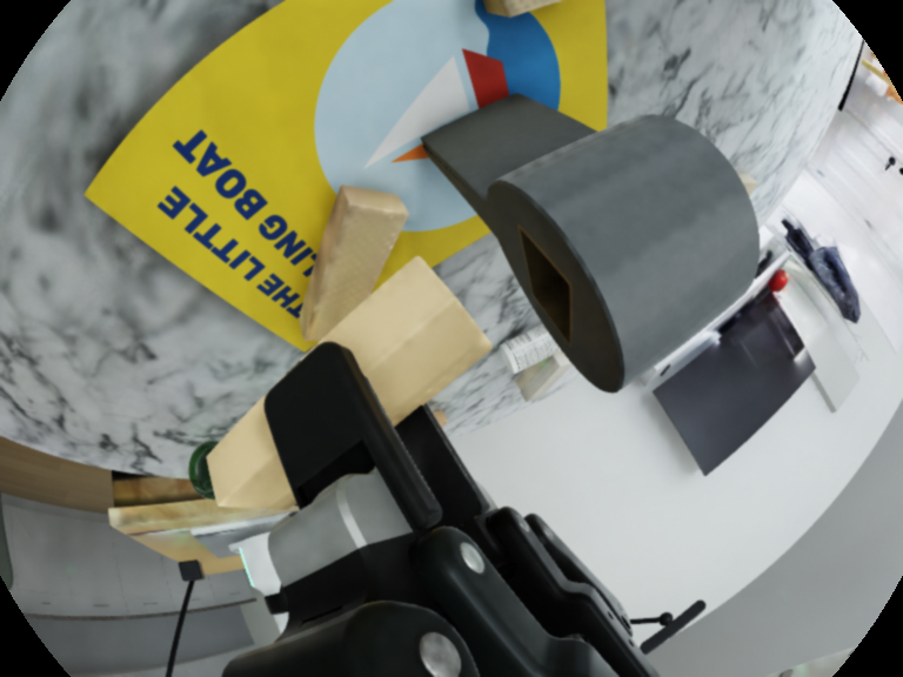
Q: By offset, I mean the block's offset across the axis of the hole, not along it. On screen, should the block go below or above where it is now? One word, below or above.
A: below

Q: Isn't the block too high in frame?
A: Yes

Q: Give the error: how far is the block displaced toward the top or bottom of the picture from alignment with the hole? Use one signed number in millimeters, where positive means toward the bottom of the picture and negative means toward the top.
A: -8 mm

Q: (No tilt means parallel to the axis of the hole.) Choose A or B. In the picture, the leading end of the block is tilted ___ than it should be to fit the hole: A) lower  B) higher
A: B

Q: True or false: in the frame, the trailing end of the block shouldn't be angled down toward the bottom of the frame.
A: True

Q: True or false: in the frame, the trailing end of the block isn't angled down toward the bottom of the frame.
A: False

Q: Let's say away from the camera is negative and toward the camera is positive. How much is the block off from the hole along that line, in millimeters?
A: +6 mm

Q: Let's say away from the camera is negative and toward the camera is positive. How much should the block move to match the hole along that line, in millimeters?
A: -6 mm

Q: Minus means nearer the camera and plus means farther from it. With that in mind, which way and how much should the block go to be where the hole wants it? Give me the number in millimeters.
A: +6 mm
